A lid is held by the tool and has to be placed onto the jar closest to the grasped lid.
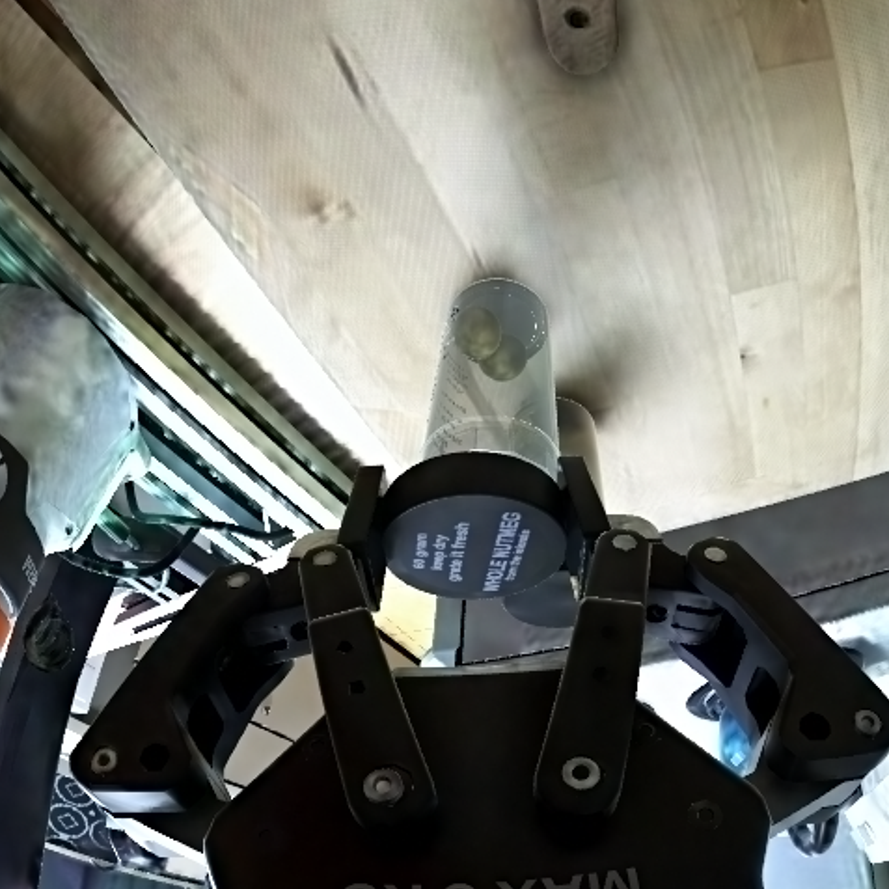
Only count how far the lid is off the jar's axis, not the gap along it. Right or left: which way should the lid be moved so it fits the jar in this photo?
right

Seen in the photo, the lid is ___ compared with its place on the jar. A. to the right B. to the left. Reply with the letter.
B

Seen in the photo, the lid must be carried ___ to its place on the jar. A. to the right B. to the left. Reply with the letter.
A

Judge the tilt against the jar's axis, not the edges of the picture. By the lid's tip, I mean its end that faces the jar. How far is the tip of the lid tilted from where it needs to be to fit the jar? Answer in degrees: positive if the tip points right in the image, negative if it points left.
-3.7°

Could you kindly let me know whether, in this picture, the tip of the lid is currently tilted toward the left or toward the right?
The tip is tilted toward the left.

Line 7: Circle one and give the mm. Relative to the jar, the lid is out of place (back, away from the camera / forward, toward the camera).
Forward, toward the camera, 13 mm

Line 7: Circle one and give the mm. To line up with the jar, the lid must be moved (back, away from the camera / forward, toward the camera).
Back, away from the camera, 13 mm

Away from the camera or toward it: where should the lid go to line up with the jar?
Away from it
